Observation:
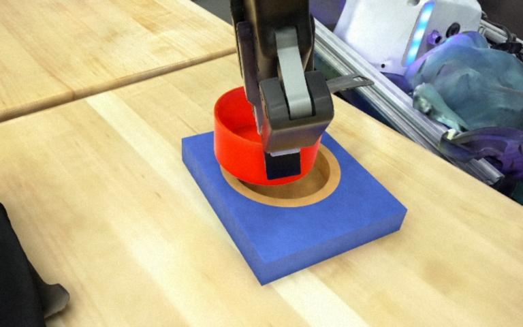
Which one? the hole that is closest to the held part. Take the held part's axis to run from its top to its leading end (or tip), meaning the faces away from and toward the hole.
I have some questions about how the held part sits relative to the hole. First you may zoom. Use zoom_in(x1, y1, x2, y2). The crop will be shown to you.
zoom_in(150, 57, 420, 327)
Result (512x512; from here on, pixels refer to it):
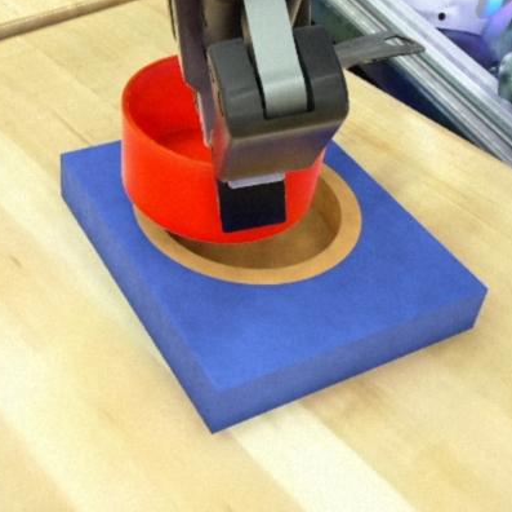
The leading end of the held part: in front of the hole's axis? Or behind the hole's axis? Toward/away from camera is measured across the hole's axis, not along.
in front
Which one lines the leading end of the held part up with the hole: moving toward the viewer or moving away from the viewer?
away
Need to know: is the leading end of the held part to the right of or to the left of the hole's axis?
left
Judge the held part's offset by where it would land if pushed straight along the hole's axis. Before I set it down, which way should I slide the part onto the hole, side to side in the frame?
Right
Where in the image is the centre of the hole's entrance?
[247, 203]
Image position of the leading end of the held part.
[217, 183]
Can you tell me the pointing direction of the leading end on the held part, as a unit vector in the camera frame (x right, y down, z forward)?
[-0.10, 0.77, 0.63]
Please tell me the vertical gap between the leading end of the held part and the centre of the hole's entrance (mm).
10.4 mm
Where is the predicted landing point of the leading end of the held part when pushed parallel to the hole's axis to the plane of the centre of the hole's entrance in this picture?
[214, 205]
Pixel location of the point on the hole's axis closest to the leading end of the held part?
[250, 181]
